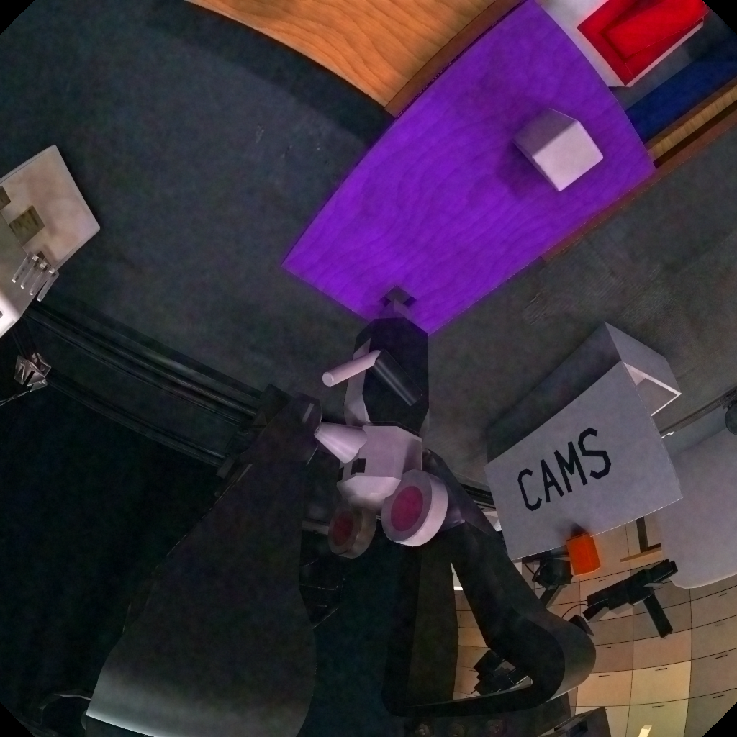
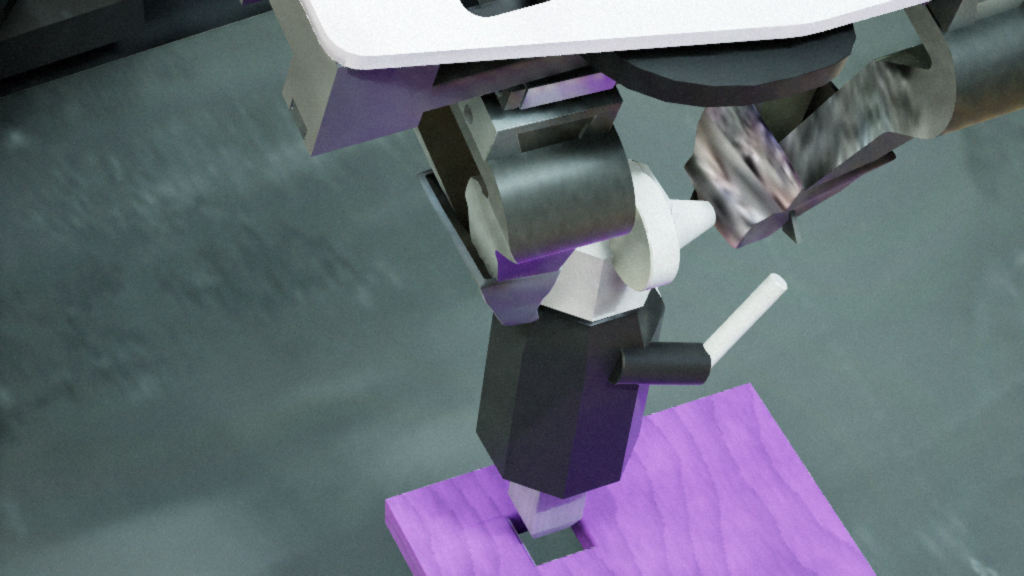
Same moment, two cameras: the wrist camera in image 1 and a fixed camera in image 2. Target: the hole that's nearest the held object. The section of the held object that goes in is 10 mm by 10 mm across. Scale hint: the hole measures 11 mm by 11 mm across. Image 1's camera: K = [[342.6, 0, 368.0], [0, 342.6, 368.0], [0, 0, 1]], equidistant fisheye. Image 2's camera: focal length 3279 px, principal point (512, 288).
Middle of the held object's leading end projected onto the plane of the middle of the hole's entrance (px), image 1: (396, 304)
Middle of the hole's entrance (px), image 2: (552, 530)
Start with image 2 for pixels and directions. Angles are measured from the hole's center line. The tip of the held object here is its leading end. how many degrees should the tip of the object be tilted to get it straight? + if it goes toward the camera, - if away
+2°
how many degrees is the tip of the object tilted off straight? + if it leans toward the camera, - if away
-2°
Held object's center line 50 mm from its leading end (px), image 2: (574, 336)
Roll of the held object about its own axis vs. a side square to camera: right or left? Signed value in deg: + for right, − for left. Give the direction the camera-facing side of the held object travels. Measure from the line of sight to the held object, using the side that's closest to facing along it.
34
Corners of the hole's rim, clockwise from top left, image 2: (508, 516), (568, 497), (596, 544), (535, 564)
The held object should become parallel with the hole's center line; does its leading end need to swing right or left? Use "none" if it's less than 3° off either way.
Right
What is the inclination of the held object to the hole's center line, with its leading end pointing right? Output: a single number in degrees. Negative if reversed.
-4
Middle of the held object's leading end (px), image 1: (396, 307)
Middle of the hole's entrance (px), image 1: (397, 300)
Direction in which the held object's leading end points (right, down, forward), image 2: [-0.10, 0.65, 0.75]
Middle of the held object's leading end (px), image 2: (542, 518)
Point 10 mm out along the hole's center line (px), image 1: (395, 316)
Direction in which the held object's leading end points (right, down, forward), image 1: [0.11, -0.72, 0.68]
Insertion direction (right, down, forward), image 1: [0.11, -0.77, 0.63]
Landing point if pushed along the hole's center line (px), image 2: (542, 524)
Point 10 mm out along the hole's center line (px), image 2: (554, 494)
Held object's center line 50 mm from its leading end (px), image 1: (388, 399)
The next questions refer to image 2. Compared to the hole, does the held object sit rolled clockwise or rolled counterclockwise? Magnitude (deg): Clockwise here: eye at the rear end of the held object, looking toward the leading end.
Counterclockwise, 2°
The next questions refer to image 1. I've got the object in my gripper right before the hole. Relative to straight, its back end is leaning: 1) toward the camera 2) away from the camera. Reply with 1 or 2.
1
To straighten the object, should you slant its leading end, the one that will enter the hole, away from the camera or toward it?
toward
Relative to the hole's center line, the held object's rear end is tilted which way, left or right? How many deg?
0°
